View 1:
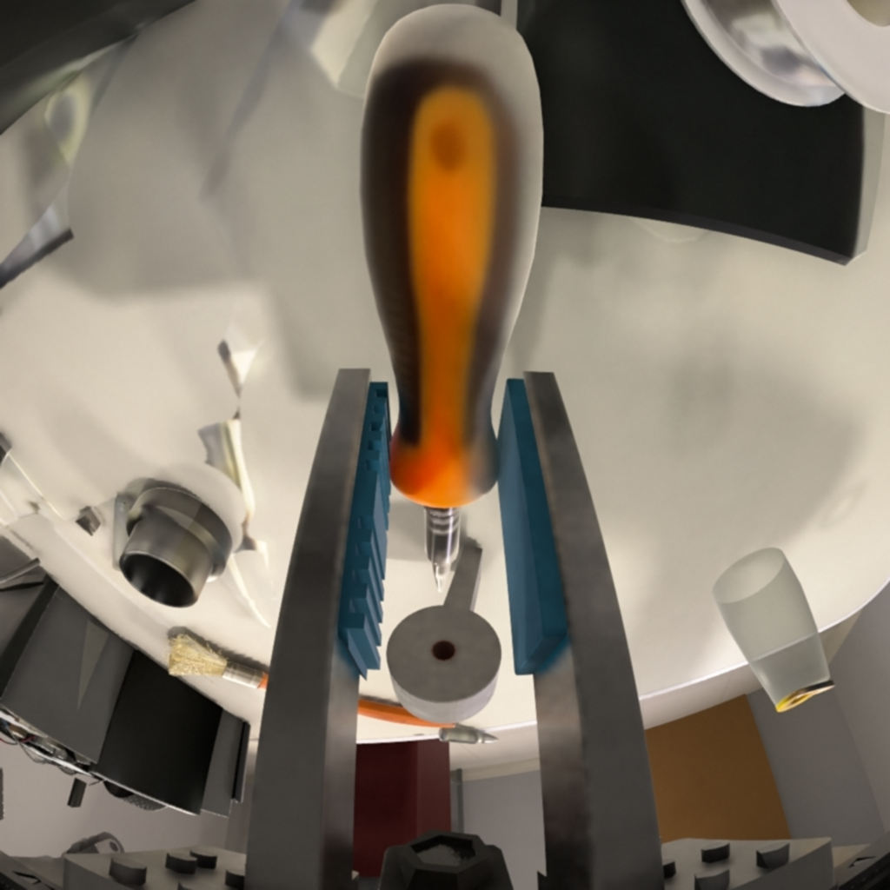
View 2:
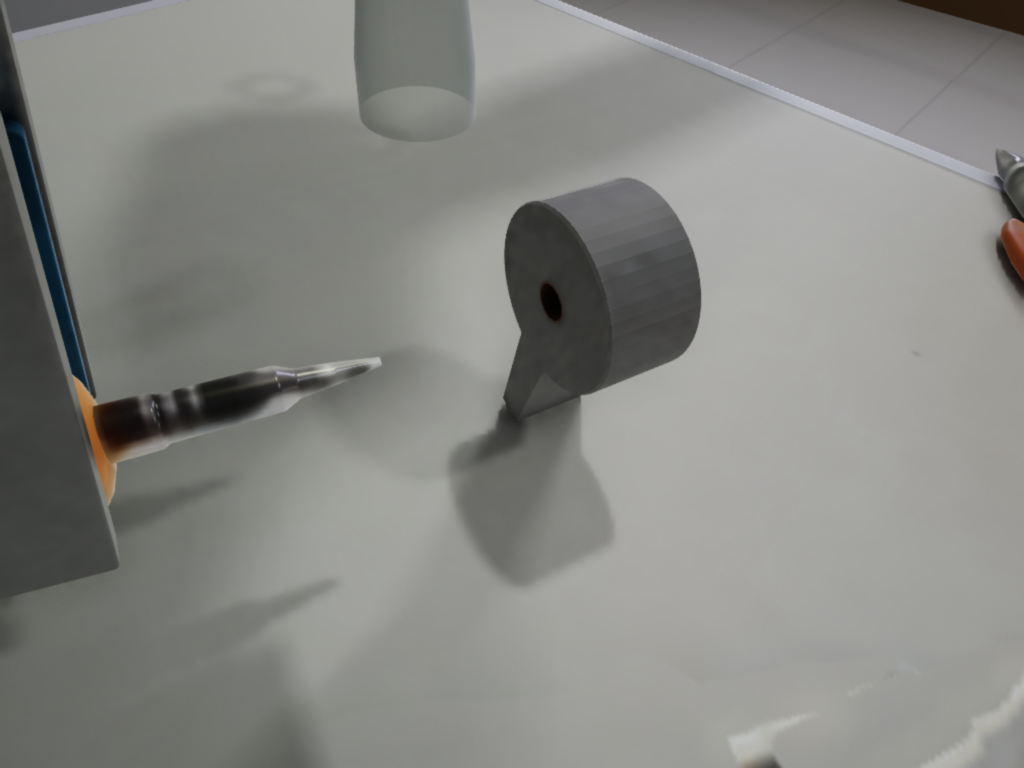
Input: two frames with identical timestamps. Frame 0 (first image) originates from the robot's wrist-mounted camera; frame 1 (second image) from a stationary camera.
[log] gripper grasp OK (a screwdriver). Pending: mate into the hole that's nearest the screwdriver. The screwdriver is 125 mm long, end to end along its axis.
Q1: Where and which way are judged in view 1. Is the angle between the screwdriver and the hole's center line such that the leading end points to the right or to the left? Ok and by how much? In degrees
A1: Left, 2 degrees

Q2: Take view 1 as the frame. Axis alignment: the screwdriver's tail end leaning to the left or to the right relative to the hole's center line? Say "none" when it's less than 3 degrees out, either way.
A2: none
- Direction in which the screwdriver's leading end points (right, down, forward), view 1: [-0.02, 0.77, 0.64]

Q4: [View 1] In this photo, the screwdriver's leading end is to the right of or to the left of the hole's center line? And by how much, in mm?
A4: Left, 0.4 mm
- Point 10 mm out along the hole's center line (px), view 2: (505,317)
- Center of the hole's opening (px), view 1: (443,650)

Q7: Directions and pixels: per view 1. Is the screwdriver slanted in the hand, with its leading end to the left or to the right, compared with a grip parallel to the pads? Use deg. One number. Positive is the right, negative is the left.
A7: 1
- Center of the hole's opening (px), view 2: (550,302)
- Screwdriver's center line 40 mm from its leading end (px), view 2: (124,429)
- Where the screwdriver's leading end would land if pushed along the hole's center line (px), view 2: (552,303)
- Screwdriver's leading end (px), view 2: (379,361)
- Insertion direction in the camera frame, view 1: [0.01, 0.81, 0.59]
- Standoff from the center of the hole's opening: 35.0 mm
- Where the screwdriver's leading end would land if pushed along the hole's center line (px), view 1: (442,650)
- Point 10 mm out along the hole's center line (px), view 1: (443,635)
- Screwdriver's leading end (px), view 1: (440,589)

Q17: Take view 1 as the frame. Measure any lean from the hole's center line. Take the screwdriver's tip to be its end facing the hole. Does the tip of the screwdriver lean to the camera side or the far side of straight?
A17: It leans to the far side, by 4°.

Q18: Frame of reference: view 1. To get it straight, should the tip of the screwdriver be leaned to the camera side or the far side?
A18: Lean it 4° to the camera side.

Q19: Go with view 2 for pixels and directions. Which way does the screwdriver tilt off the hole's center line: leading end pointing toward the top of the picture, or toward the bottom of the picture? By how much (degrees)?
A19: Down, 4 degrees

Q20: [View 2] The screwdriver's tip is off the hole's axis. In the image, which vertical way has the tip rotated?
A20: Down
